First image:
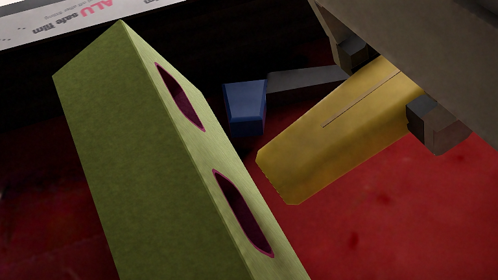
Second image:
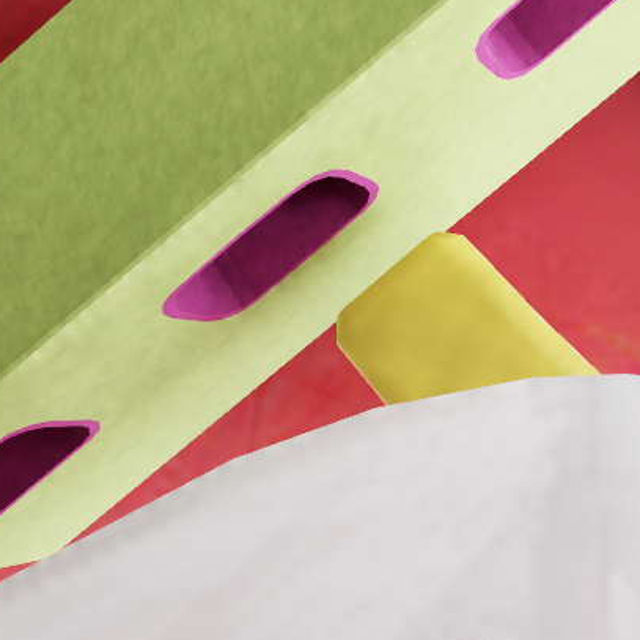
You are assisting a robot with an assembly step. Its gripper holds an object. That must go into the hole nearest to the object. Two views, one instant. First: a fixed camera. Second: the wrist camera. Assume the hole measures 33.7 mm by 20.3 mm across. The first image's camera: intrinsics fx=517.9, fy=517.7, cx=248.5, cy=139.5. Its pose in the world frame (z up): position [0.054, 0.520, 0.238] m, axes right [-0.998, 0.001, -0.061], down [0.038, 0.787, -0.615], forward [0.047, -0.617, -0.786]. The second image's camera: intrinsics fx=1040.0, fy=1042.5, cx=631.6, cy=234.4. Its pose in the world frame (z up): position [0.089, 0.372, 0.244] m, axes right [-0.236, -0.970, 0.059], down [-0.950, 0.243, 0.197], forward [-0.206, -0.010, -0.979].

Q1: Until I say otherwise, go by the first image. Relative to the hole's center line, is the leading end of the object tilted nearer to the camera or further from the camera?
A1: Nearer
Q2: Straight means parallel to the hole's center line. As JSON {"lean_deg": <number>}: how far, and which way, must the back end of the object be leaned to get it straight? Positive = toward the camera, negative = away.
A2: {"lean_deg": 9}
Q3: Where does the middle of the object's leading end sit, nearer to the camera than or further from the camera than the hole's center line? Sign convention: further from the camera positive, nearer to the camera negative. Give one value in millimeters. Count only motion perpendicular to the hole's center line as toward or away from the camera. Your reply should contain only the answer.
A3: 14.7
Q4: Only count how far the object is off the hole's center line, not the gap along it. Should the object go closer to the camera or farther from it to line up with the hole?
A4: Closer
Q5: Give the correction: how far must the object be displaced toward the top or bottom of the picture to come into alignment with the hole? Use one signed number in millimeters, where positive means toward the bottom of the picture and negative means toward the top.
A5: +2.7 mm
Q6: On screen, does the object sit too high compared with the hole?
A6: Yes
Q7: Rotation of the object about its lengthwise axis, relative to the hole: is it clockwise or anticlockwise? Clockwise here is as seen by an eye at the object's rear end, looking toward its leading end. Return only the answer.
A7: Clockwise
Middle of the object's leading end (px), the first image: (270, 182)
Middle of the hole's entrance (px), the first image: (242, 212)
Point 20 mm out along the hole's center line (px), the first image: (287, 178)
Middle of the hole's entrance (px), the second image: (274, 248)
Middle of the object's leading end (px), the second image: (391, 276)
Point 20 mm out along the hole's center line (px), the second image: (339, 347)
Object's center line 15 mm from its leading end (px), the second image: (449, 343)
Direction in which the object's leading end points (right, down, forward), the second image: [-0.67, -0.73, 0.11]
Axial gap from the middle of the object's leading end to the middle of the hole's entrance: 12.1 mm
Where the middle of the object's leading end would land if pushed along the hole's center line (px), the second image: (353, 221)
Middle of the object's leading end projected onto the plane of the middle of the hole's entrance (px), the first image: (245, 200)
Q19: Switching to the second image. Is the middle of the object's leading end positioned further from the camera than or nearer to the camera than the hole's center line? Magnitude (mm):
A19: Further, 7.5 mm
